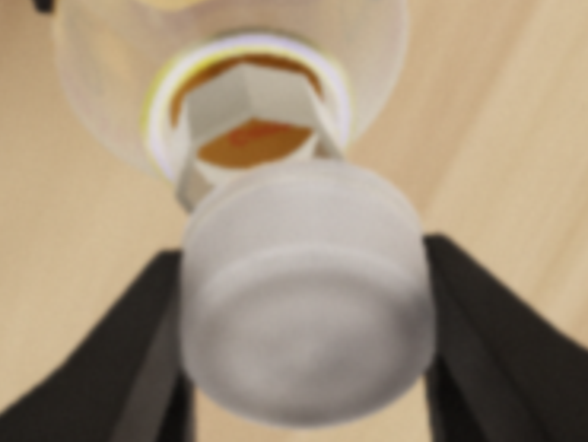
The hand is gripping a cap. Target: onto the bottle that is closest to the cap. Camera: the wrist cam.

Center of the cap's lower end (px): (303, 259)
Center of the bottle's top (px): (262, 183)
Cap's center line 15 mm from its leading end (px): (308, 346)

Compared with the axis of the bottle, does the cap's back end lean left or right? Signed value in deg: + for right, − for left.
-6.6

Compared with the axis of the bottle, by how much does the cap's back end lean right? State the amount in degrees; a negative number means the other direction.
-6.6

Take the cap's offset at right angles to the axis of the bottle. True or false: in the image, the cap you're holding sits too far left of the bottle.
False

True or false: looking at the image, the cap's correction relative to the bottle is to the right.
False
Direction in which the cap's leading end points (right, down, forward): [-0.02, -0.42, 0.91]
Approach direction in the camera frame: [-0.14, -0.42, 0.90]
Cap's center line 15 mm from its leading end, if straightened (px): (324, 345)
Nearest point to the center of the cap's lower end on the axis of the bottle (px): (280, 262)
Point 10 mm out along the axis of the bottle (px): (272, 228)
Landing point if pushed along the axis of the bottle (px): (283, 180)
